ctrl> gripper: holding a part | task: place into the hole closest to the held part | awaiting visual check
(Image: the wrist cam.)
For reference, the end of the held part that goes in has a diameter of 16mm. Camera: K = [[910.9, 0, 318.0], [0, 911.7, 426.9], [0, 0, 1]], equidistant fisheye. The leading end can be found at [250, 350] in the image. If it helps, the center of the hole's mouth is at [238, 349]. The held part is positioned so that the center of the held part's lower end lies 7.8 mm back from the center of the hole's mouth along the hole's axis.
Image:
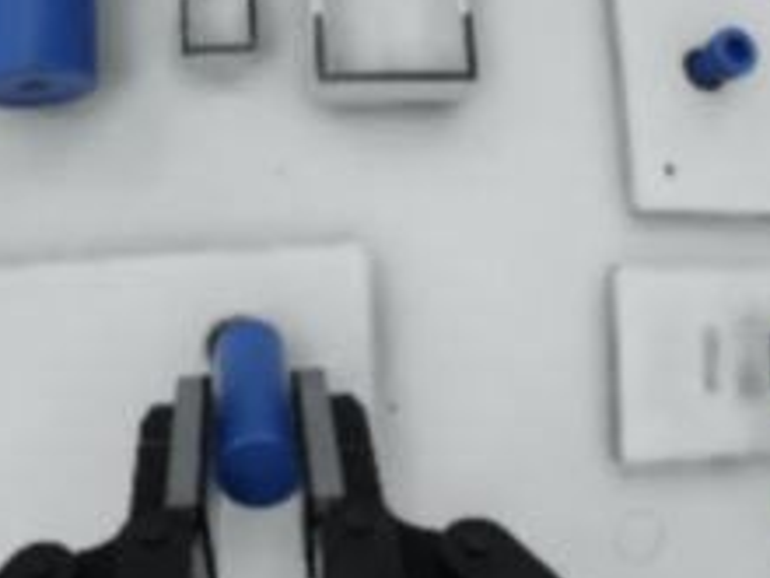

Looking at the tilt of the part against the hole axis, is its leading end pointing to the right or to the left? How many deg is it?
left, 3°
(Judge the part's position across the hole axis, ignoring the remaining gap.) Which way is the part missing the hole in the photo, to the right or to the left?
It's missing it to the right.
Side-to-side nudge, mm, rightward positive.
-3.0 mm
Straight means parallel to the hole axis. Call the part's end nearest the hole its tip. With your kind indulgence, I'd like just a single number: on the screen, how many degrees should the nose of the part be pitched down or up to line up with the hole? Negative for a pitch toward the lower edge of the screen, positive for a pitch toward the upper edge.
-27°
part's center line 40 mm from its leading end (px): [256, 444]
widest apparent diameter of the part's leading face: 70 px
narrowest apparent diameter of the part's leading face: 62 px
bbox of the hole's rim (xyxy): [203, 313, 274, 384]
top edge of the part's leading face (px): [250, 318]
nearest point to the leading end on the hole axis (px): [237, 349]
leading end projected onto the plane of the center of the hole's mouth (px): [251, 350]
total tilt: 27°
